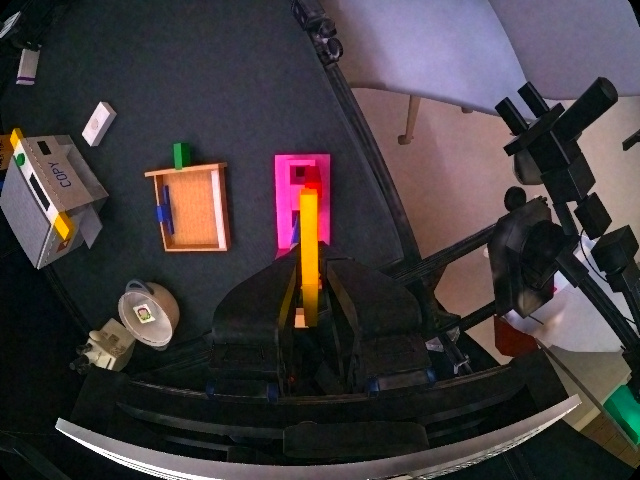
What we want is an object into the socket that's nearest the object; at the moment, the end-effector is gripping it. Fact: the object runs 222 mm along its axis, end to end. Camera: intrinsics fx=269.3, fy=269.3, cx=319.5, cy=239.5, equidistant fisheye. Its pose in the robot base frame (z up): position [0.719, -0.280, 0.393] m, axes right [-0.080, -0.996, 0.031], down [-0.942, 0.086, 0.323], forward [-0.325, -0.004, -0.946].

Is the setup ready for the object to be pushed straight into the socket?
Not yet. Swing the object's rear end 10.7° up in the image, pivoting on its leading end. Shift the object 13 mm left and 3 mm down in the image. Then guide it straight in.
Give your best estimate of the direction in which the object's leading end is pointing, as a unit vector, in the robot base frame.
[0.19, 0.00, -0.98]
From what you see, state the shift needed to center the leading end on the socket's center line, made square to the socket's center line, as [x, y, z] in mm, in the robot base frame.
[-1.6, 13.3, 0.0]
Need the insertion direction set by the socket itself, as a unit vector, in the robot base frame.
[0.00, 0.00, -1.00]
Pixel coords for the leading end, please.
(311, 172)
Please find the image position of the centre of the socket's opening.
(300, 175)
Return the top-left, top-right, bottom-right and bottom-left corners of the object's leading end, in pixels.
(304, 166), (318, 166), (318, 179), (305, 179)
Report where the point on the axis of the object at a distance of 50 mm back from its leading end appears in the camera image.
(313, 187)
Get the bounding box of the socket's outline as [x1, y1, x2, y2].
[289, 165, 310, 185]
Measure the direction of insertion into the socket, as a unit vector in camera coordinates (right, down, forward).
[-0.03, -0.32, 0.95]
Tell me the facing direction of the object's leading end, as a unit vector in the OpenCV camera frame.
[-0.05, -0.49, 0.87]
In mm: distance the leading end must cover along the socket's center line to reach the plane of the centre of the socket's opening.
Hard to tell when looking along the axis: probably 0 to 15 mm. A side view would settle it.
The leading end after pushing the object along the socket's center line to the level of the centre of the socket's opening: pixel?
(311, 172)
